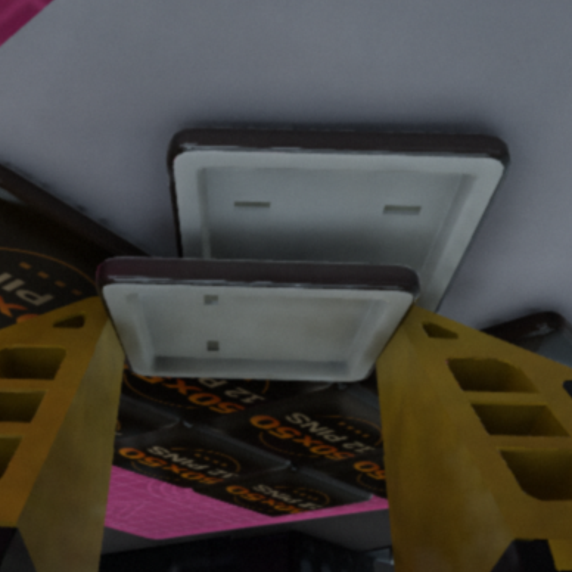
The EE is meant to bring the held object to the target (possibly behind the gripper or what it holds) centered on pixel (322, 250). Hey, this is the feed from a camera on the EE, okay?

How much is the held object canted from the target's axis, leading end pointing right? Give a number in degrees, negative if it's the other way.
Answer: 0
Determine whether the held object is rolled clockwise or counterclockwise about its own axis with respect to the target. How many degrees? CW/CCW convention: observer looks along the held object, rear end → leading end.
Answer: clockwise, 1°
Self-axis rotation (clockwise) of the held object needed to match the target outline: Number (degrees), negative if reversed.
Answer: -1
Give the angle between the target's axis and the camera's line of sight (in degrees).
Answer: 56°
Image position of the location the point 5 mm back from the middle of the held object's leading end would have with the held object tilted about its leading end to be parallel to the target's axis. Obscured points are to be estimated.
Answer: [252, 333]
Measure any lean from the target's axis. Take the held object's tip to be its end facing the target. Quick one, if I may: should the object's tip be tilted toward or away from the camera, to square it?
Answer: Away
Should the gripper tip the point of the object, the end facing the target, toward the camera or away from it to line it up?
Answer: Away from it
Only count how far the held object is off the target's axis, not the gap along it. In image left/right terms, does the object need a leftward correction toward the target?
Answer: No
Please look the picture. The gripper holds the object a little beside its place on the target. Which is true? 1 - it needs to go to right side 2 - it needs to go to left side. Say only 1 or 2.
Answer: 1
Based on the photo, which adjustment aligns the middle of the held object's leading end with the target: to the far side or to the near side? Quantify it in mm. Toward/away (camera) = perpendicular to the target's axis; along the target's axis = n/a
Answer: near side, 12.3 mm
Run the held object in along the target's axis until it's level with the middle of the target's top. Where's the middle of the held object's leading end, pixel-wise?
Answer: [253, 287]
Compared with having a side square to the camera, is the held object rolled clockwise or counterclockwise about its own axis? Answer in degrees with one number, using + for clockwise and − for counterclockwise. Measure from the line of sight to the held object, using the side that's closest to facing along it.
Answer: 2
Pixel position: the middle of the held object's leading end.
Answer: [253, 308]
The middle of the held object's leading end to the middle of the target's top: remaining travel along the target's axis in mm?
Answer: 4.6 mm
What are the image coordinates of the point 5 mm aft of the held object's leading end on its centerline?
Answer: [252, 334]
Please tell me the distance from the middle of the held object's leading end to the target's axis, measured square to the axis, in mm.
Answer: 17.4 mm
